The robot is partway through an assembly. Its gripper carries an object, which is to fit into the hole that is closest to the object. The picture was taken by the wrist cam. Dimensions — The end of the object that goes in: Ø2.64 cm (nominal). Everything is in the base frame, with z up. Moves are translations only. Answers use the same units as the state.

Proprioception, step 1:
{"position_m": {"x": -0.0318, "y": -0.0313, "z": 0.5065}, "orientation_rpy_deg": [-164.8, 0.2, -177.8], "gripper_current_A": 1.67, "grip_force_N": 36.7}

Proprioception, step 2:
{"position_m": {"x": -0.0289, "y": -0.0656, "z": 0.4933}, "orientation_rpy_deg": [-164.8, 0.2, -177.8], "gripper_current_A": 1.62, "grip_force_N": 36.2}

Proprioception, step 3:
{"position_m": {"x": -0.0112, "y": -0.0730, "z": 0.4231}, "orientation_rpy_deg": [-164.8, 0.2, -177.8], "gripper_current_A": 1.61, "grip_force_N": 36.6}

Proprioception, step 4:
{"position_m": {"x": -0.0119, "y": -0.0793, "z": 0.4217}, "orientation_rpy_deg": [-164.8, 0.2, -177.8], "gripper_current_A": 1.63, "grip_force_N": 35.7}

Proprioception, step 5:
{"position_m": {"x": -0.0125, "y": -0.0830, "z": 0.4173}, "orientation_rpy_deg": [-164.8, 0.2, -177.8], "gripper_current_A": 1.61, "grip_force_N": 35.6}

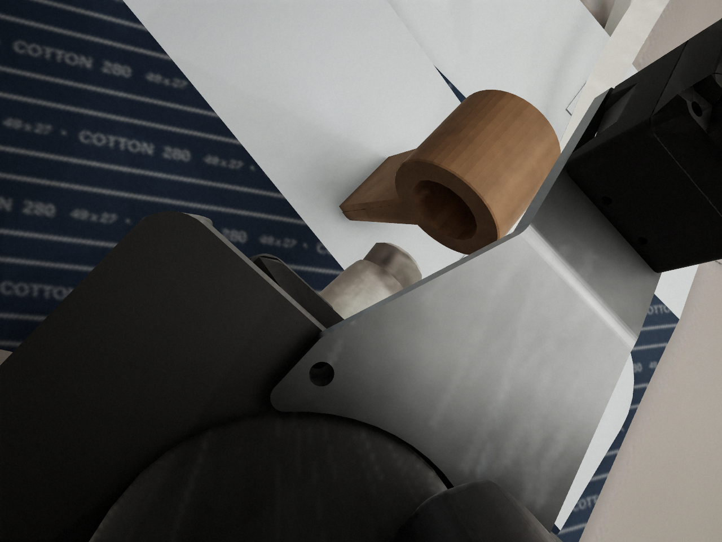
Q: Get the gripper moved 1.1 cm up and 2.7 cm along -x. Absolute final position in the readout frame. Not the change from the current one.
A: {"x": -0.0395, "y": -0.0830, "z": 0.4283}
